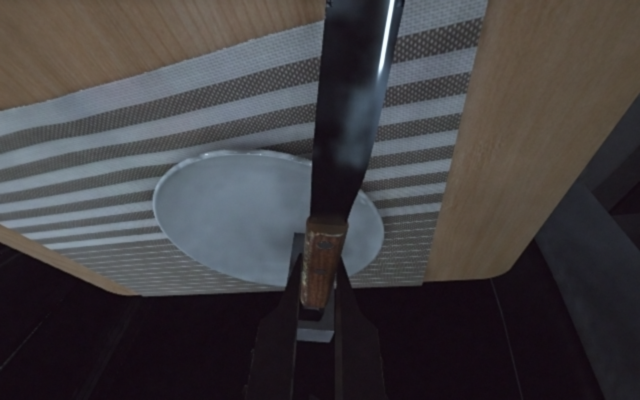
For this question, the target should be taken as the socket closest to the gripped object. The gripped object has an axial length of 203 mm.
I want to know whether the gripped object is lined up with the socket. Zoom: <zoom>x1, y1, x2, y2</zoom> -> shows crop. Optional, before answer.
<zoom>240, 250, 350, 360</zoom>
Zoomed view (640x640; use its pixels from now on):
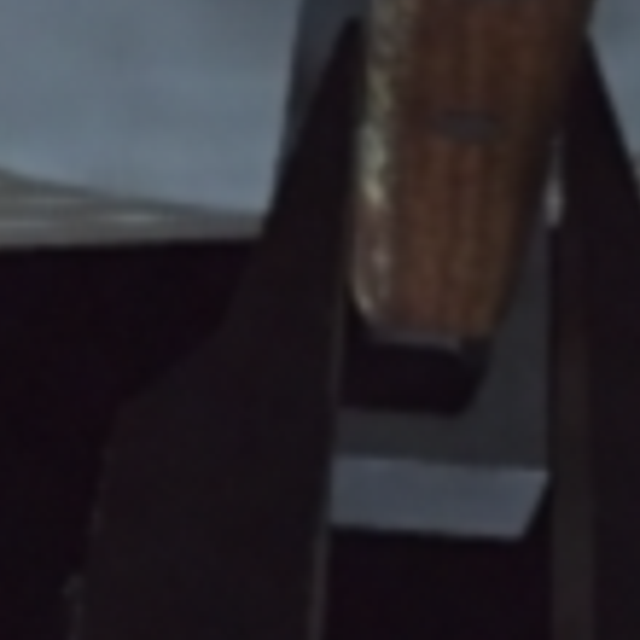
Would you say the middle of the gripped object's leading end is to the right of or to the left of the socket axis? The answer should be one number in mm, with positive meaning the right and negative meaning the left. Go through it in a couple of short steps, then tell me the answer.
Leading end at [434, 282], socket at [399, 341]
Gap along the axis ≈ 23.3 mm
Pushed straight in, it lands at [424, 347]
Its miss has a component of 25.8 px to the right
Scale that way ≈ 7.58 px/mm
Offset = 25.8 / 7.58 = 3.4 mm
So: 3.4
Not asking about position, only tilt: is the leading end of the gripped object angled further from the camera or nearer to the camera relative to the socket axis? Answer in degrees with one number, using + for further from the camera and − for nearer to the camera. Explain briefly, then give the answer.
If it were straight, the gripped object would be seen about 20° from end-on
It's seen about 15° from end-on
Its tail end leans 20 - 15 = 5° nearer to the camera, so its leading end points further from the camera
So: 5
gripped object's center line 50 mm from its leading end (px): [461, 125]
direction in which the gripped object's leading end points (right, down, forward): [-0.07, 0.62, 0.78]
